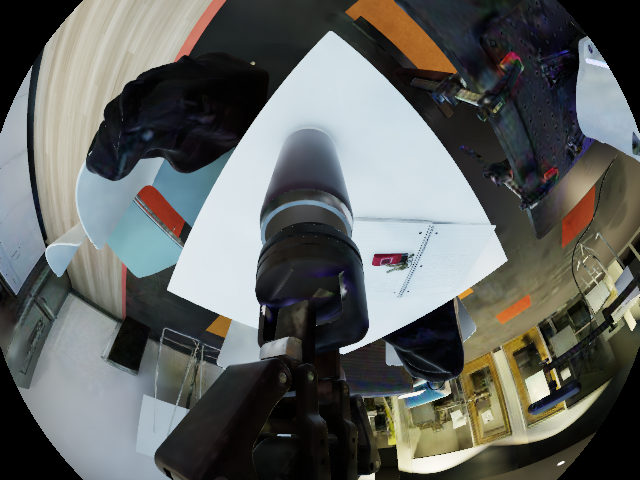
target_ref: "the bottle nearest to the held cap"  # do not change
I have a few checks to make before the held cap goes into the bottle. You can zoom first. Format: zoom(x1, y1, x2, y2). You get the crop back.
zoom(230, 180, 380, 330)
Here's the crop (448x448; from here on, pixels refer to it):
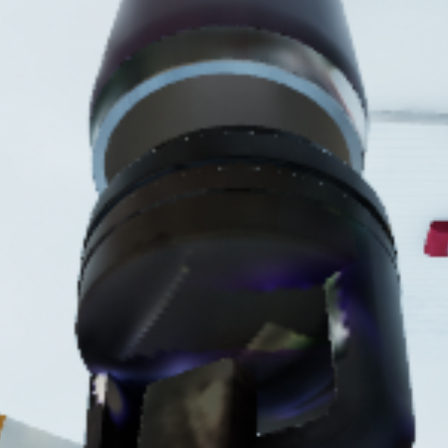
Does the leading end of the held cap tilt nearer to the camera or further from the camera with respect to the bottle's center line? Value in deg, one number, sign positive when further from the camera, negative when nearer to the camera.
+3.1
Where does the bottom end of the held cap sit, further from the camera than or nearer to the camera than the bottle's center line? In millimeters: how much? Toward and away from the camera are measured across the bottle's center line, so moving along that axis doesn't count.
0.4 mm further
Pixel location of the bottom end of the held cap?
[239, 236]
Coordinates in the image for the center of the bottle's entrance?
[227, 176]
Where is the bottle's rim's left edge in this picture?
[103, 175]
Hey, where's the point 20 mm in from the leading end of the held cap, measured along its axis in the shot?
[239, 294]
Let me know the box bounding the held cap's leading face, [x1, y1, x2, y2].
[106, 125, 372, 321]
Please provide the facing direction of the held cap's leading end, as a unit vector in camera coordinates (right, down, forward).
[-0.03, -0.62, 0.78]
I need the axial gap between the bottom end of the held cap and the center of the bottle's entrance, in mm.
22.6
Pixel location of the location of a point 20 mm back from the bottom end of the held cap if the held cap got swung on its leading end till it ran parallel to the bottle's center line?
[239, 296]
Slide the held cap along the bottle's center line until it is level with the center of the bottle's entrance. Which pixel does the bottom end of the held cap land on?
[239, 178]
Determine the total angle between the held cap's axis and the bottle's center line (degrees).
3.1
